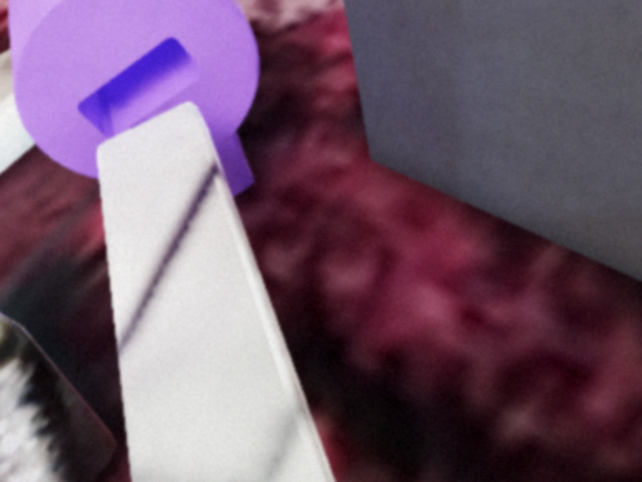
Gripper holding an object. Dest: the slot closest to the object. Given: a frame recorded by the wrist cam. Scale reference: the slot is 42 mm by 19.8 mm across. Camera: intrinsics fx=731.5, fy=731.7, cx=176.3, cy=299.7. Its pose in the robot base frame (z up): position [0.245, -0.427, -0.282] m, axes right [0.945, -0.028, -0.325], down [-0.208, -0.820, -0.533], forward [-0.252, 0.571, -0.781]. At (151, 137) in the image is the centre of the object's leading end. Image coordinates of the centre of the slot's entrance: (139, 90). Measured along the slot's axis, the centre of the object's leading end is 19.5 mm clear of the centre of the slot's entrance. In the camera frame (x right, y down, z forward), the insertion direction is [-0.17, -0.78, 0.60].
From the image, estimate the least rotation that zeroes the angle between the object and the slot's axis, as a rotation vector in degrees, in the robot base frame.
[12, 2, -2]

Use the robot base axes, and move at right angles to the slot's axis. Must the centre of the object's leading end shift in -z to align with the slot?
no

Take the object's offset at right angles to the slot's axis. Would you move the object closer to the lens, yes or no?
Yes

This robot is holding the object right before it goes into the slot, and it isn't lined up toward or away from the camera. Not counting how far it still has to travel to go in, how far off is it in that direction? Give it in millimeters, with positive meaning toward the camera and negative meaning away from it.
-4.6 mm

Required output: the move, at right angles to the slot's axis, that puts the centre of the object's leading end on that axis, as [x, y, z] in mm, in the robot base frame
[0.6, 0.1, 4.6]

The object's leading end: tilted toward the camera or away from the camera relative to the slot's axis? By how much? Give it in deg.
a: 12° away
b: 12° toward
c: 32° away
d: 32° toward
a

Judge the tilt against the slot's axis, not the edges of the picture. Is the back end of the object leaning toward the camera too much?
Yes

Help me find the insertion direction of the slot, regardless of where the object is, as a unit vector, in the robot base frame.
[-0.16, 0.99, 0.00]

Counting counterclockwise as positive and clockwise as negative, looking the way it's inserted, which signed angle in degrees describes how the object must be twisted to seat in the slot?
12°

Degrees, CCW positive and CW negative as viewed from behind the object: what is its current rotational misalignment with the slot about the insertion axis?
-12°

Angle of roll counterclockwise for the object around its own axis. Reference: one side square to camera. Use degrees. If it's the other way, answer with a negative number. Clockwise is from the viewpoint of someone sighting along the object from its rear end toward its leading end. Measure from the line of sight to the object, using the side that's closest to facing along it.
14
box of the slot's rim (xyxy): [73, 34, 205, 140]
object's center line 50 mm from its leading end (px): (170, 222)
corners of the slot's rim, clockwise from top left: (73, 106), (172, 34), (205, 73), (110, 140)
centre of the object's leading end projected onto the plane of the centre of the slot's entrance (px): (142, 101)
